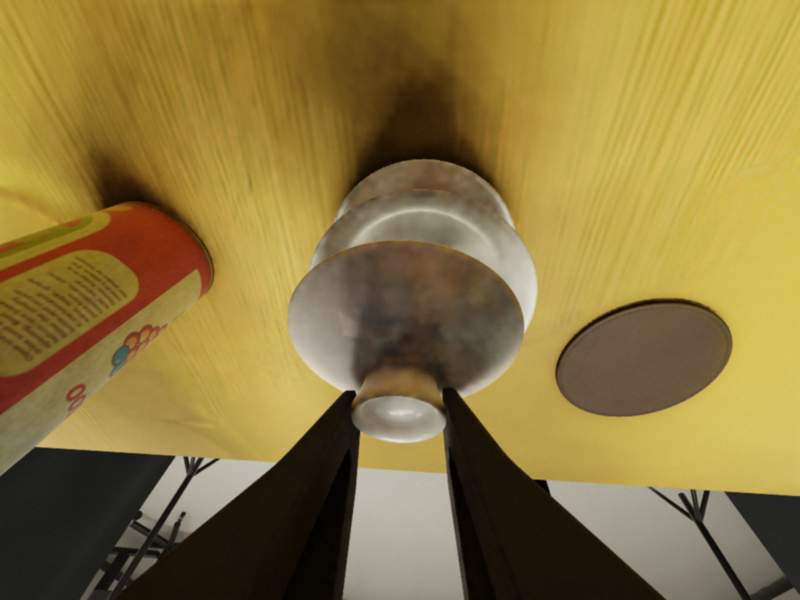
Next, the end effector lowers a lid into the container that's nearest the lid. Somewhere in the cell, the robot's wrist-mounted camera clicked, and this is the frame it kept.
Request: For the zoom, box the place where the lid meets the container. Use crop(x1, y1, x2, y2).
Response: crop(200, 80, 620, 500)
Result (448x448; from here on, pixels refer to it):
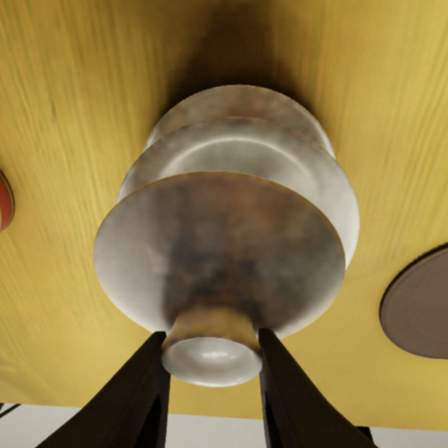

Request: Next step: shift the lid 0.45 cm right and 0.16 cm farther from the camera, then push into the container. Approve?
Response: Not yet. Tilt the lid's back end 8° closer to the camera, pivoting on its leading end. Then make that move, and push it straight in.
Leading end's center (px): (217, 275)
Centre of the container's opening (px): (233, 240)
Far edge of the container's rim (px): (226, 319)
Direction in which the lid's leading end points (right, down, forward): [0.06, -0.66, 0.75]
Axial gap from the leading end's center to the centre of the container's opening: 2.23 cm
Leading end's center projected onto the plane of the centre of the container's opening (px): (221, 236)
